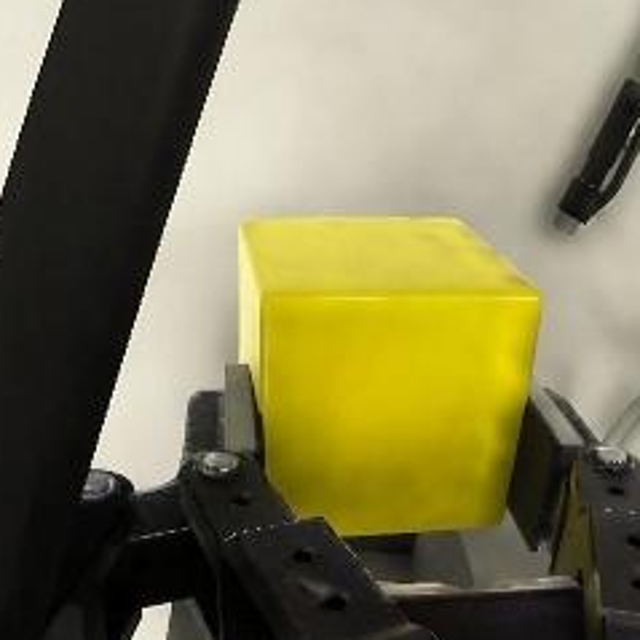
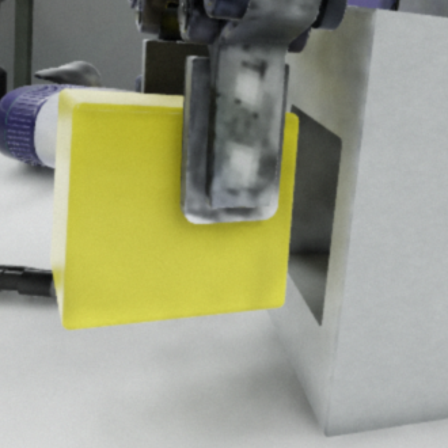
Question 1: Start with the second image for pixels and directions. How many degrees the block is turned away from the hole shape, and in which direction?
6° counterclockwise

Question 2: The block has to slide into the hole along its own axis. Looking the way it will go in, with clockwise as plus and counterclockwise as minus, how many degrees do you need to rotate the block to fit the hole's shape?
+6°

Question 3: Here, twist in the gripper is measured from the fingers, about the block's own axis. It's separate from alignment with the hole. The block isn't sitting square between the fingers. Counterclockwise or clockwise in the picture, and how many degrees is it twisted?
Counterclockwise, 3°

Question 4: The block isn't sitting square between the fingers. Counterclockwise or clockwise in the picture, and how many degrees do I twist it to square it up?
Clockwise, 3°

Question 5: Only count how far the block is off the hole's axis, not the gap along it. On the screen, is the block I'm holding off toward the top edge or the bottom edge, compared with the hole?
top

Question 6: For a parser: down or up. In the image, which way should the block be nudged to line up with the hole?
down

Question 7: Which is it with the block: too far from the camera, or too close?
Too close to the camera, 1.2 mm.

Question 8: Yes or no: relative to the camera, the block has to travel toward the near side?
No

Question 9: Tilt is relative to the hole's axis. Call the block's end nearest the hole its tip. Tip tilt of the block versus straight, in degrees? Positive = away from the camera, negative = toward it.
+7°

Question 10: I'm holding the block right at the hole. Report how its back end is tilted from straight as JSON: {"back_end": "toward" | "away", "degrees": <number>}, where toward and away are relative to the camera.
{"back_end": "toward", "degrees": 7}

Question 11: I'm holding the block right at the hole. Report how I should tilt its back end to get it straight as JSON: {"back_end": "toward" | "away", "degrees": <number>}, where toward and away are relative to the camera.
{"back_end": "away", "degrees": 7}
